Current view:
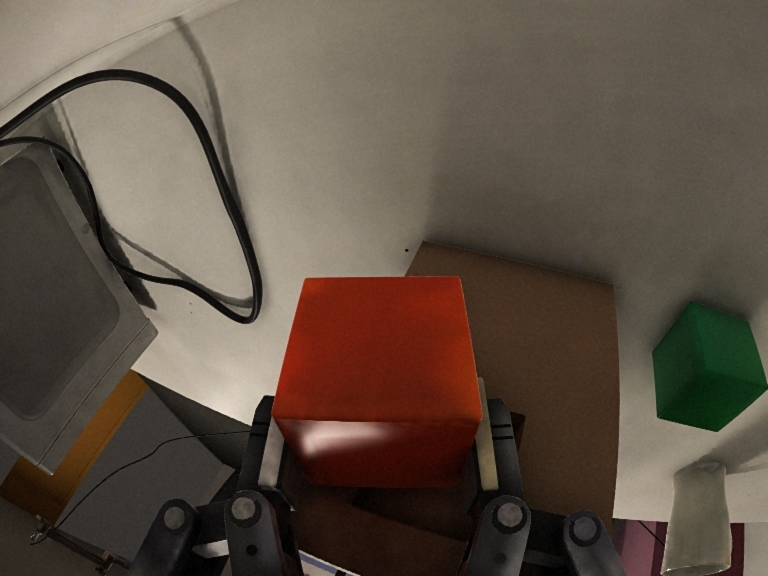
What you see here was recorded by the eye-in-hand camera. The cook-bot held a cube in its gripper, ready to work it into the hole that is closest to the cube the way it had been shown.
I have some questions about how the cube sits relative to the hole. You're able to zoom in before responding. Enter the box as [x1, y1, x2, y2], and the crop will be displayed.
[180, 136, 620, 576]
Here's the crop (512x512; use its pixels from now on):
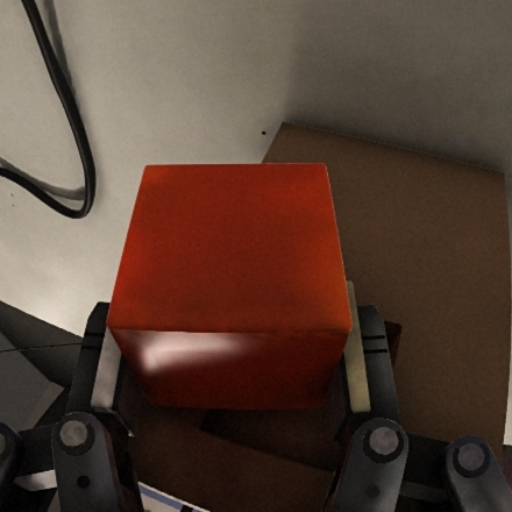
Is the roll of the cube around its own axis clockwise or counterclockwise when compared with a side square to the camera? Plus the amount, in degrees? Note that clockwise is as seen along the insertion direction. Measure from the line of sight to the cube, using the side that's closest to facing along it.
Clockwise, 5°
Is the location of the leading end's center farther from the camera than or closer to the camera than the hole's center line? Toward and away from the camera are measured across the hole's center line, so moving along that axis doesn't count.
Farther
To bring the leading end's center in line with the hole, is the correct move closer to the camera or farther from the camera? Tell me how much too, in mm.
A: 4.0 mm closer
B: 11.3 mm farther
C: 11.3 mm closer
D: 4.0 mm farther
C
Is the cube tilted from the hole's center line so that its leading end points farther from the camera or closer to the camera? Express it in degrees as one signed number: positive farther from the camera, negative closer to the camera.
-2
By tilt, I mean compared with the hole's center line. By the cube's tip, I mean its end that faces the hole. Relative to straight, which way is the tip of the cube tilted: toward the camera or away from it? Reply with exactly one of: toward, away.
toward
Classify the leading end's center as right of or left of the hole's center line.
Left
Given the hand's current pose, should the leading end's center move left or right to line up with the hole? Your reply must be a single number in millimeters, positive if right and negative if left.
21.4
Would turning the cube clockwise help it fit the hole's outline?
Yes.
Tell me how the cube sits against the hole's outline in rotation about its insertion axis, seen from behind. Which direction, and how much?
Counterclockwise, 20 degrees
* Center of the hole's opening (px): (305, 376)
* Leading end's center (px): (238, 335)
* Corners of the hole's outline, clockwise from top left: (253, 284), (402, 324), (366, 480), (190, 426)
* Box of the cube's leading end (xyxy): [150, 270, 322, 408]
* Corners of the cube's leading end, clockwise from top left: (169, 270), (311, 270), (322, 408), (150, 406)
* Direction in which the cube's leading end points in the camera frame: [0.03, 0.74, 0.67]
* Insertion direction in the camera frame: [0.04, 0.72, 0.69]
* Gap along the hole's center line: 3.4 mm
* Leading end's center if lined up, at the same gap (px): (306, 372)
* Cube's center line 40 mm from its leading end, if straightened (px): (232, 261)
